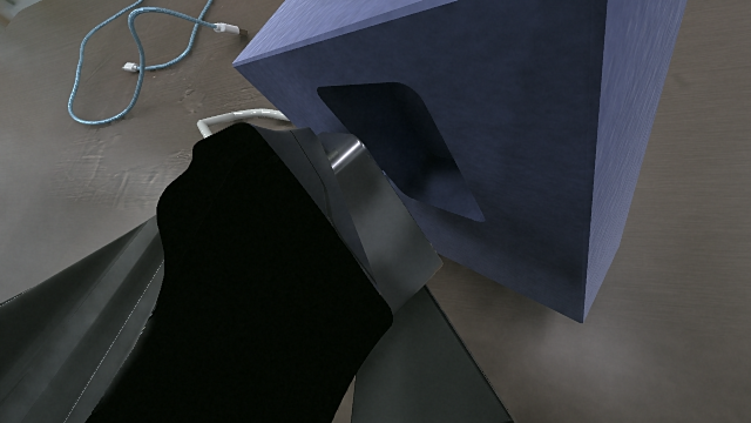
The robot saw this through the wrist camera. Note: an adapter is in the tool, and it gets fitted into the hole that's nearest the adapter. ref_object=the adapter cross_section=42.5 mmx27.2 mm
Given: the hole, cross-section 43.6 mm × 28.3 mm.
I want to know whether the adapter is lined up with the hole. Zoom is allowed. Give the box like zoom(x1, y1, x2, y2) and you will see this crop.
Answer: zoom(210, 0, 570, 360)
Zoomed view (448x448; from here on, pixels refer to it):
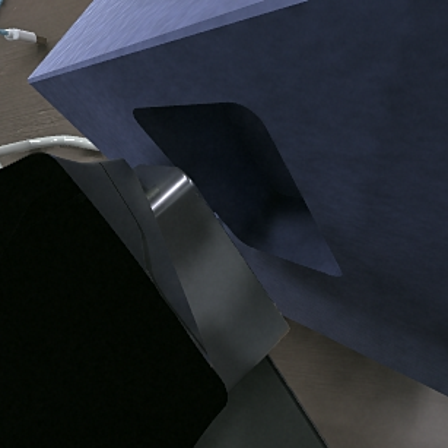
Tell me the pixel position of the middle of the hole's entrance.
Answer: (245, 202)
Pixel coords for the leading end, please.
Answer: (215, 246)
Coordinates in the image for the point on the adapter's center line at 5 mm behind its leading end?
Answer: (198, 262)
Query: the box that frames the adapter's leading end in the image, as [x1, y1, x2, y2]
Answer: [136, 162, 297, 333]
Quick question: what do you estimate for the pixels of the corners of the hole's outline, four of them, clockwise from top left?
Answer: (125, 108), (252, 100), (346, 280), (242, 244)
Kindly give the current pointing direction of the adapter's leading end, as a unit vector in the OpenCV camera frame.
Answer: [0.72, -0.67, 0.17]
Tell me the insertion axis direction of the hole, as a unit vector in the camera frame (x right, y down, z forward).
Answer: [0.54, -0.83, 0.16]
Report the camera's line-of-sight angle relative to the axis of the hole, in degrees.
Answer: 68
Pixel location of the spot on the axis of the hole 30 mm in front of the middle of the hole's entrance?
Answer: (153, 344)
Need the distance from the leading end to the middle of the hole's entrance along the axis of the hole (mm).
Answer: 7
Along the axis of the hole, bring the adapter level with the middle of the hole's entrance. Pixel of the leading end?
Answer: (233, 218)
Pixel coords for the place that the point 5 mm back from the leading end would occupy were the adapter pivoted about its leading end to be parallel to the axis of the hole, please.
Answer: (202, 265)
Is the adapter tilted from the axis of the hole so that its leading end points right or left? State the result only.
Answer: Right
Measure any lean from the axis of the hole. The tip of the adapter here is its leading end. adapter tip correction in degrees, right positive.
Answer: -14
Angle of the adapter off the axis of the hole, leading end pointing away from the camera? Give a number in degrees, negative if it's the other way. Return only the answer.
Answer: 1
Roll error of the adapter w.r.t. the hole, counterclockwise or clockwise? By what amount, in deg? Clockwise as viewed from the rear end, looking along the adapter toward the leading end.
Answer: 13° counterclockwise
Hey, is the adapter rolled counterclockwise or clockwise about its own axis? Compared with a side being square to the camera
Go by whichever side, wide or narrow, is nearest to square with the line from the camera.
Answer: Clockwise
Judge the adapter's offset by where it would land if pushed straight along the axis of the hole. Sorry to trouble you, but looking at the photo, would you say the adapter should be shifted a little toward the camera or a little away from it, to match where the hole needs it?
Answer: toward
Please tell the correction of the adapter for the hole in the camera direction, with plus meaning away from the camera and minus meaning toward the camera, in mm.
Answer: -12 mm
